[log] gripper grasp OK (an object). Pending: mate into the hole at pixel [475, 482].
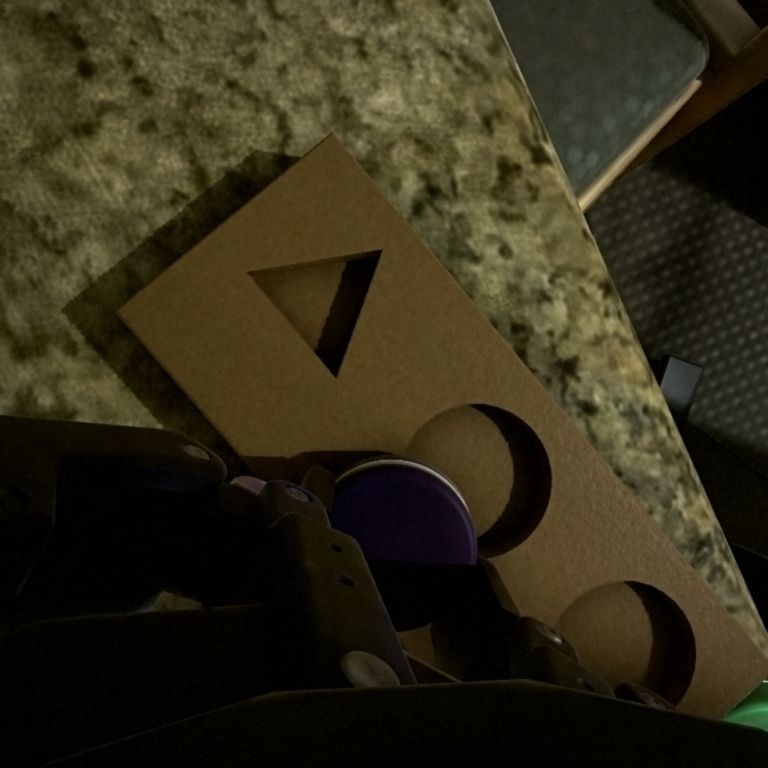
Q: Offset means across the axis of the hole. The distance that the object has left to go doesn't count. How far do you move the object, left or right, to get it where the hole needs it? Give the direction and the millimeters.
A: 22 mm right

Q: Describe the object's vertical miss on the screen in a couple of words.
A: Too far down

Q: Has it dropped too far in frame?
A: Yes

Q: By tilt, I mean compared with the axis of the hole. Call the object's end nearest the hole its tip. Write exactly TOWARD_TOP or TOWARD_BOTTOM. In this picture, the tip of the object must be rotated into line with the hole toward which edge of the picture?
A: TOWARD_BOTTOM

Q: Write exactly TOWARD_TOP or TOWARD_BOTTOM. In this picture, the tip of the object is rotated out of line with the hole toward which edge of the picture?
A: TOWARD_TOP

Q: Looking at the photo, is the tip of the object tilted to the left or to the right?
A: To the right.

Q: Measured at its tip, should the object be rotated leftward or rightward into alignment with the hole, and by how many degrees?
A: Leftward, 4°
